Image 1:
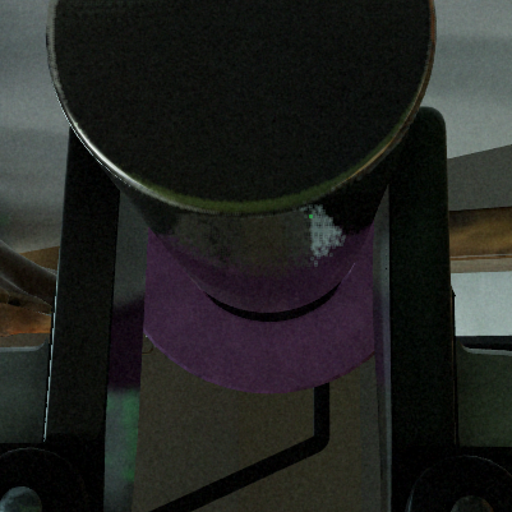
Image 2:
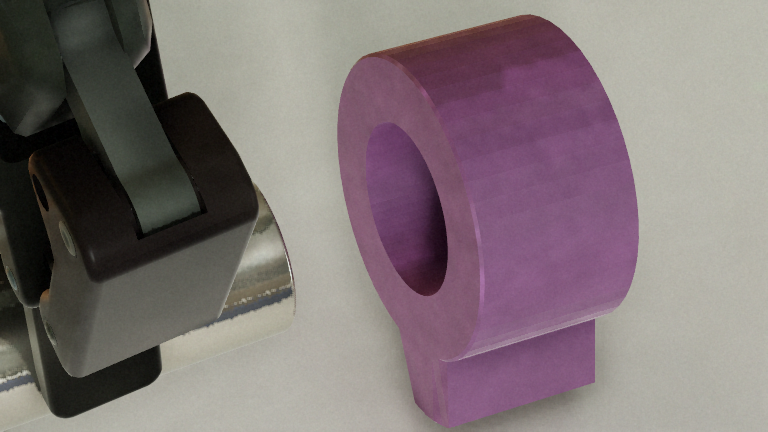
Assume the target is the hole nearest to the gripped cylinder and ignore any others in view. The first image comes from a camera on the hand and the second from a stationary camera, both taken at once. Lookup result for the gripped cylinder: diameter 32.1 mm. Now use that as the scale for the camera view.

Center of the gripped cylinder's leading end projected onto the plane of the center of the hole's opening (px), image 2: (406, 207)
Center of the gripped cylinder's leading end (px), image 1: (267, 212)
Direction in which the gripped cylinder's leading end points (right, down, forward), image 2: [0.89, -0.30, 0.35]
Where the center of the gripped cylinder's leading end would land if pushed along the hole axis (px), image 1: (268, 233)
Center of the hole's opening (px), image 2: (405, 209)
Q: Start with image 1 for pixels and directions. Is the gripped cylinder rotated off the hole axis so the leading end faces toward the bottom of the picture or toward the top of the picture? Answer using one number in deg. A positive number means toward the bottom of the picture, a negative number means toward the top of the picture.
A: 3
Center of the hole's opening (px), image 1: (269, 230)
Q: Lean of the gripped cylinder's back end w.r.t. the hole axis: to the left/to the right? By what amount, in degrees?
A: Left, 1°
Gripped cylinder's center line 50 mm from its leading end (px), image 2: (8, 334)
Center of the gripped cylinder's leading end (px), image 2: (259, 248)
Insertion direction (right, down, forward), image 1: [0.01, 0.14, 0.99]
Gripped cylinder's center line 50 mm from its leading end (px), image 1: (254, 127)
